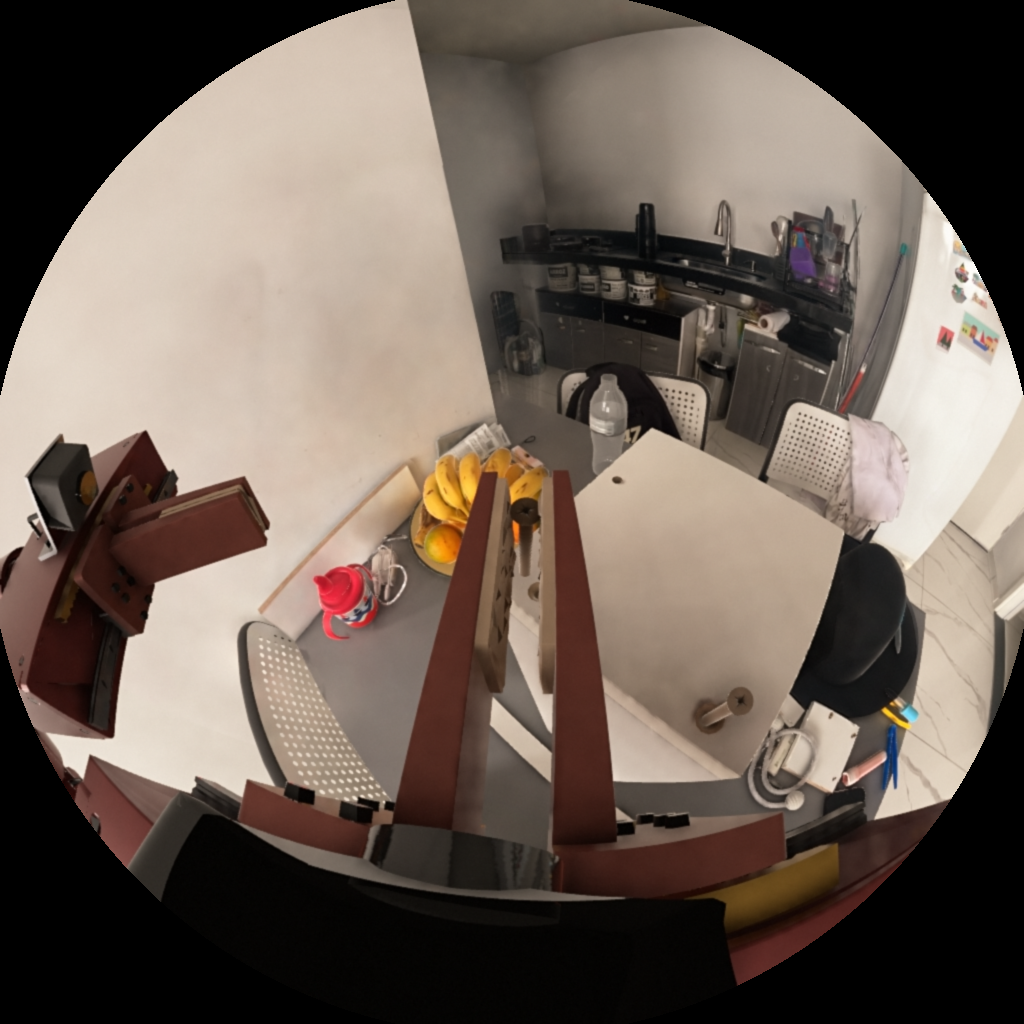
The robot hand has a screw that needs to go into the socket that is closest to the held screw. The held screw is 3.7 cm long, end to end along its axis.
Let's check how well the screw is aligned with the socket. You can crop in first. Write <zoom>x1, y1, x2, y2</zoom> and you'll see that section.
<zoom>430, 460, 600, 630</zoom>
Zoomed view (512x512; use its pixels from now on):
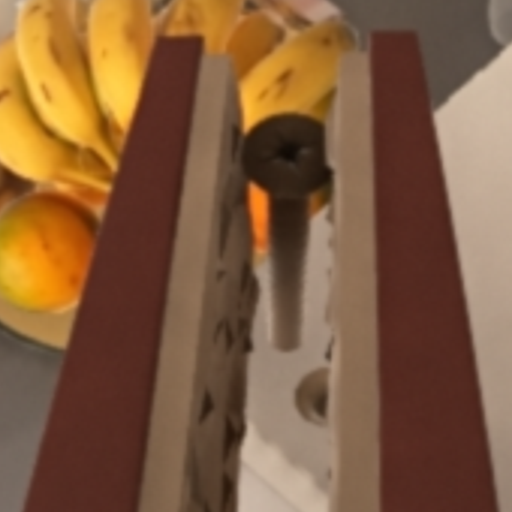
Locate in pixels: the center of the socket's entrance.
(328, 396)
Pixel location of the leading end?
(285, 355)
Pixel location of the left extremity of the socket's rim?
(299, 401)
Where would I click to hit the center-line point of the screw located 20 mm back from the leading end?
(287, 261)
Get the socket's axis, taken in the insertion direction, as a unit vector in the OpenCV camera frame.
[0.15, 0.67, 0.73]
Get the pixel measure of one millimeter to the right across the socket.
9.0
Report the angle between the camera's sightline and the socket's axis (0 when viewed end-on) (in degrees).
30 degrees
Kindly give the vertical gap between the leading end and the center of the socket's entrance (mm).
13 mm
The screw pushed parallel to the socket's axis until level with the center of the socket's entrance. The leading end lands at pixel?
(299, 416)
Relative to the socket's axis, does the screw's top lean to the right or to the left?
Right
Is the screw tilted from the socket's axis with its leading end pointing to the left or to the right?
Left
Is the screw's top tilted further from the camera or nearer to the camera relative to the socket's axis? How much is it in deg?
Nearer, 9 degrees
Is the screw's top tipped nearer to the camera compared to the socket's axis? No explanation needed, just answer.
Yes
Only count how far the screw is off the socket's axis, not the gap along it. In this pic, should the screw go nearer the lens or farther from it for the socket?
Farther
